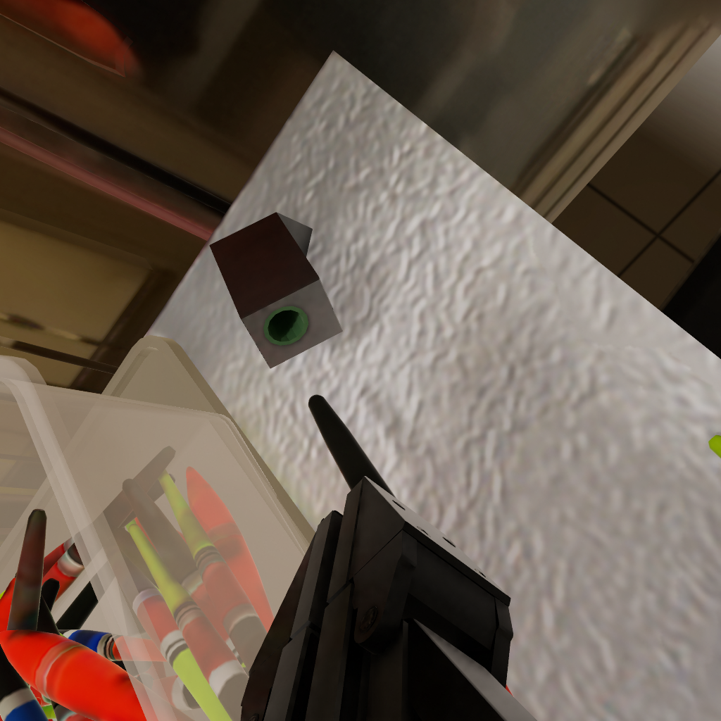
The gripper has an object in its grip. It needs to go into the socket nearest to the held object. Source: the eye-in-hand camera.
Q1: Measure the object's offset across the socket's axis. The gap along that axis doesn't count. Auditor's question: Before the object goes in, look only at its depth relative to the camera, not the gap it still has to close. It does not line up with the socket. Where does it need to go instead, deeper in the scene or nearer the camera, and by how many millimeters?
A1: Nearer the camera, 19.8 mm

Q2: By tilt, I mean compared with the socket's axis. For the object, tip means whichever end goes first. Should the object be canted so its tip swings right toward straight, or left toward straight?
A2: Right

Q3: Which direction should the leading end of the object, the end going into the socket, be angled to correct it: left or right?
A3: right

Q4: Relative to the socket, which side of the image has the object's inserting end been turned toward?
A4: Left

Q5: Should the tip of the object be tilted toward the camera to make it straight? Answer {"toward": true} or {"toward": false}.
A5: {"toward": false}

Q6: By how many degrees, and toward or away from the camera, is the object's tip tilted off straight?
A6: 15 degrees, toward the camera.

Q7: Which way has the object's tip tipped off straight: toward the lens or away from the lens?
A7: Toward the lens, by 15°.
